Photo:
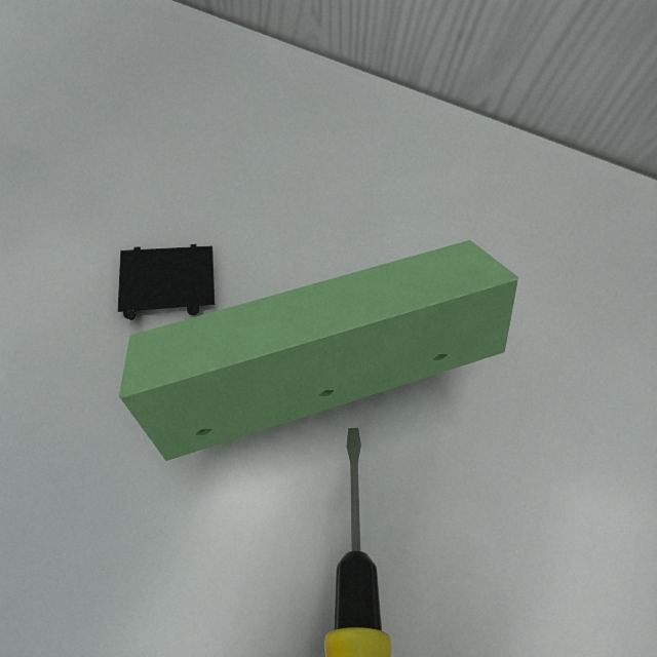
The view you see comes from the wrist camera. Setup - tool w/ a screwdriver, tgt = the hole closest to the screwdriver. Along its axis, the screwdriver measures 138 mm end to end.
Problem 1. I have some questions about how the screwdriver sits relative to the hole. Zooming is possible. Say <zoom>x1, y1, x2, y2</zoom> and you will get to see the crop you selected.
<zoom>270, 350, 430, 510</zoom>
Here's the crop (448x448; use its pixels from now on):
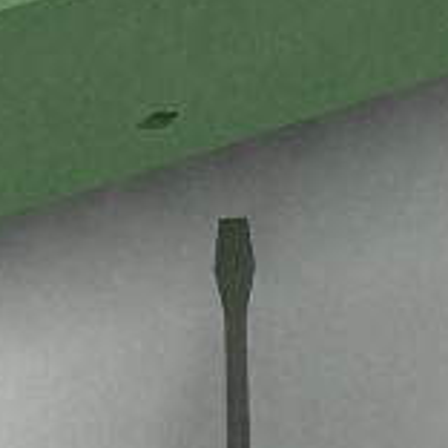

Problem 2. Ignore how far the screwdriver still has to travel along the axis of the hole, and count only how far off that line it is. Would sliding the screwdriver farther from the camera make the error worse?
Yes

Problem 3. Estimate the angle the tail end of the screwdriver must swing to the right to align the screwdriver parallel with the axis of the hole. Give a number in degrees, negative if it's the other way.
17

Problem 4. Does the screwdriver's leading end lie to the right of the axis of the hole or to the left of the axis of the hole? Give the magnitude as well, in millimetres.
right, 5.0 mm

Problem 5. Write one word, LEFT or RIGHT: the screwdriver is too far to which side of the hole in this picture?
RIGHT

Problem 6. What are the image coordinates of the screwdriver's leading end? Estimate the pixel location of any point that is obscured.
[233, 218]

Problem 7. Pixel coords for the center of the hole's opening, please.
[157, 120]

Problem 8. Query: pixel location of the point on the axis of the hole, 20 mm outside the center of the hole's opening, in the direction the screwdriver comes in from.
[196, 225]

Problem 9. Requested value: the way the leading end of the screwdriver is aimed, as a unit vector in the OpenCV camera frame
[0.03, -0.64, 0.77]

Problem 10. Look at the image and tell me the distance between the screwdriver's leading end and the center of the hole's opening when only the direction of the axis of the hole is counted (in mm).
18.6 mm

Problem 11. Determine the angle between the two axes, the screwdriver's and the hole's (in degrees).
17°
